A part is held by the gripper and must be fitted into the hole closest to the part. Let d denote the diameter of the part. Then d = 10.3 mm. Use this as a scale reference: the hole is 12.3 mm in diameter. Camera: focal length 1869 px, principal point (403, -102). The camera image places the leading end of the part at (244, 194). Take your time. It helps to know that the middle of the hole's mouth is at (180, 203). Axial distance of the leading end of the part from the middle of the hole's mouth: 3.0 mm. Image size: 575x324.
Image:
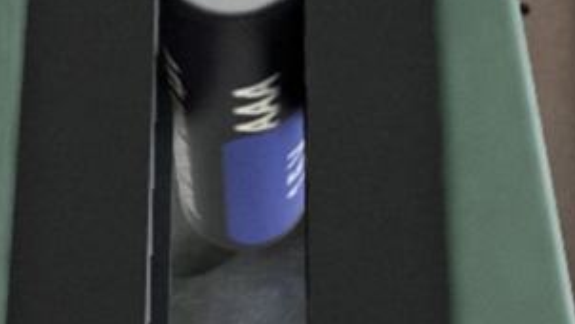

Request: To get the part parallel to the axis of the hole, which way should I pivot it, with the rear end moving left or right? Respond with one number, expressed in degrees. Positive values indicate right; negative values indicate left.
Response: +1

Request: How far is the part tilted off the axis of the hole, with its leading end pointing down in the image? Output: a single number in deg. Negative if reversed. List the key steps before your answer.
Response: Leading end at (244, 194)
30 mm back along its center line: (236, 34)
If it were straight, that would be at (244, 93)
The difference has a component of 59.2 px up in the image
At about 14.39 px/mm, that's 59.2 / 14.39 = 4.1 mm
Its rear end leans asin(4.1 / 30) = 8° that way, so its leading end points down in the image
Final answer: +8
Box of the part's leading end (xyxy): [180, 134, 307, 255]
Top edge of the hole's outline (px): (183, 130)
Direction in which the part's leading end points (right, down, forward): [-0.06, 0.49, 0.87]
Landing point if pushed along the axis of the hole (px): (244, 202)
